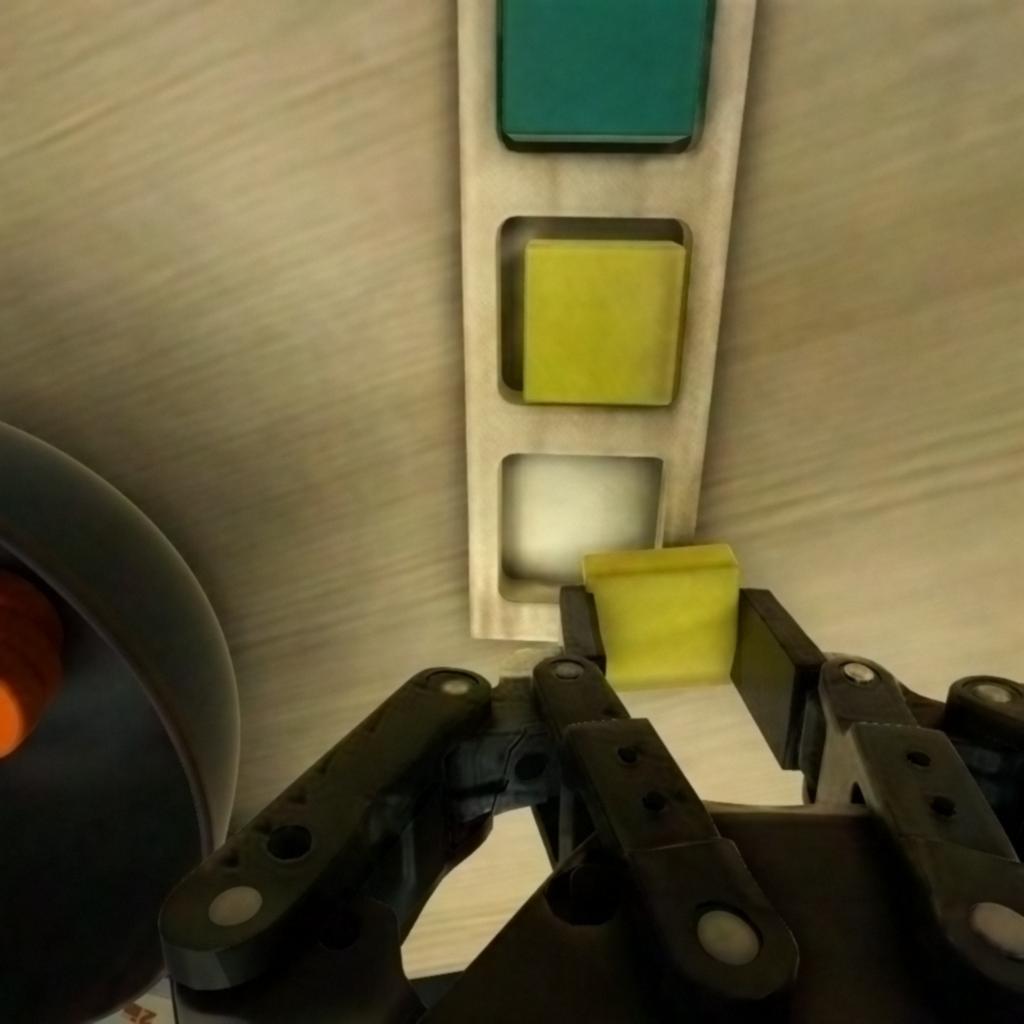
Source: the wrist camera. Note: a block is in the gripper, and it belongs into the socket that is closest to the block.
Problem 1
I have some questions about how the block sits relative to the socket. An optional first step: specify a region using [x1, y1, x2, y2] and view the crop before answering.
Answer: [340, 170, 890, 720]
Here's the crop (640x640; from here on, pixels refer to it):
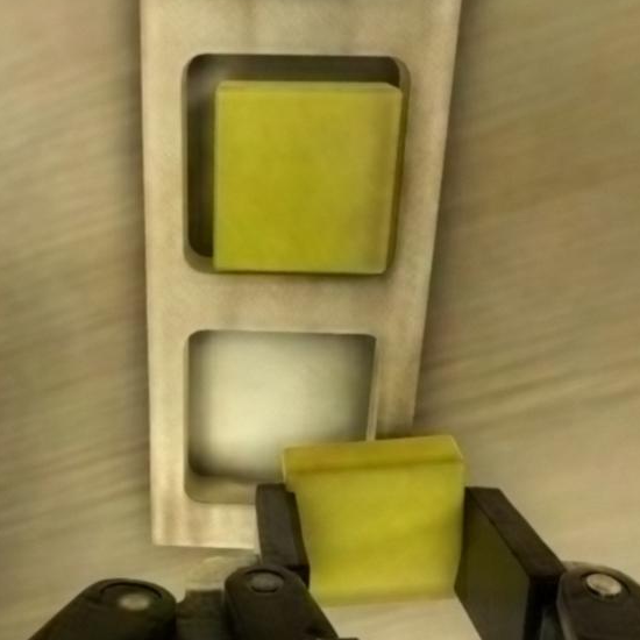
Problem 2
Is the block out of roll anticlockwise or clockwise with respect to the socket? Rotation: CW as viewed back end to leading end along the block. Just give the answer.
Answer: anticlockwise
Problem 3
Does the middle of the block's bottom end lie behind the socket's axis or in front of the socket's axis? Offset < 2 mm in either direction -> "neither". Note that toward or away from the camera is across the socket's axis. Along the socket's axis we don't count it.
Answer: behind
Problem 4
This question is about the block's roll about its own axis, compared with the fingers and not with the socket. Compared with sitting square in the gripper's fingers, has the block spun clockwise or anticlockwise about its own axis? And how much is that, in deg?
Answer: 6° anticlockwise
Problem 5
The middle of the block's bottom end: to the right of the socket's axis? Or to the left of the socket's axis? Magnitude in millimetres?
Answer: 15.2 mm right
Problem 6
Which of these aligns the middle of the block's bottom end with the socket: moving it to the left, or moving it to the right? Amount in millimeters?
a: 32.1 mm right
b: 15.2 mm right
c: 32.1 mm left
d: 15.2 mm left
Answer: d
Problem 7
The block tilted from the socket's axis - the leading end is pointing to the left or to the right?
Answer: left
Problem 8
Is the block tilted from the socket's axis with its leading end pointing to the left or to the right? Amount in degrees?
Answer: 2° left
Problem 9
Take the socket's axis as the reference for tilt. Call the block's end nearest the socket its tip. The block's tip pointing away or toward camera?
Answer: toward
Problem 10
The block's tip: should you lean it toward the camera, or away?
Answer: away
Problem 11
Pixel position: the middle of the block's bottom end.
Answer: (367, 507)
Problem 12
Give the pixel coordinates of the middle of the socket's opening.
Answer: (279, 422)
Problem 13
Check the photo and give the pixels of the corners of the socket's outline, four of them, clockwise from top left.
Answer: (183, 329), (386, 334), (369, 509), (183, 502)
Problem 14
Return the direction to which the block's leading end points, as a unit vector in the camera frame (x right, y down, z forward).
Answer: [0.02, -0.46, 0.89]
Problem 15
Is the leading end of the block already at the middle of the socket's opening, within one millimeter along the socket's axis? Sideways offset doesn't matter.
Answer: no
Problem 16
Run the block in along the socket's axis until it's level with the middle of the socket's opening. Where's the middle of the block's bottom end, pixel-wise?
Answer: (362, 483)
